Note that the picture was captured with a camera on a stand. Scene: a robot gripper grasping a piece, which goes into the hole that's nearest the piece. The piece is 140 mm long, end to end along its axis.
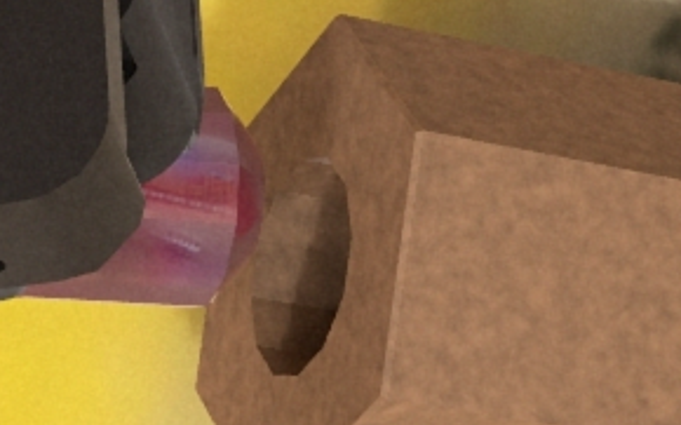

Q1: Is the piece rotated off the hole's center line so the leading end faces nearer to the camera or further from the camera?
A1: nearer
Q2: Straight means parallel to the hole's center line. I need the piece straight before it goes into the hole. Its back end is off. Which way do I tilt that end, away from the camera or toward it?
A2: Toward the camera.
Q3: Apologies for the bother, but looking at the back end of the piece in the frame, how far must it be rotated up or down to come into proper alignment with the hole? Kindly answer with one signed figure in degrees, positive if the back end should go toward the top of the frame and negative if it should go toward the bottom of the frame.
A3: +6°
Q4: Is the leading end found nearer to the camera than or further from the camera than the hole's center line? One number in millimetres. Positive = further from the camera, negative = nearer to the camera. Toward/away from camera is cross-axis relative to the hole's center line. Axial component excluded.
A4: -5.7
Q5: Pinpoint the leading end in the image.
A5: [244, 200]
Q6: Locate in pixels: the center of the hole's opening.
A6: [300, 266]
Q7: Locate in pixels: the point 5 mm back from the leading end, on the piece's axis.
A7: [193, 197]
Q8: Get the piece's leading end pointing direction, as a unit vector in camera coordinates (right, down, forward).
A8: [0.94, 0.06, 0.34]
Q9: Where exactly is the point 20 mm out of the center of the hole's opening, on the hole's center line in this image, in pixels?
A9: [108, 233]
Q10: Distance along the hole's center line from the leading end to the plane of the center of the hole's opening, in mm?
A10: 9.4 mm
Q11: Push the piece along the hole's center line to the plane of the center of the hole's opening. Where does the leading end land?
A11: [334, 217]
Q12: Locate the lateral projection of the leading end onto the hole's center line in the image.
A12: [211, 251]
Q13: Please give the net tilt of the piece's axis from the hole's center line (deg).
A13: 8°
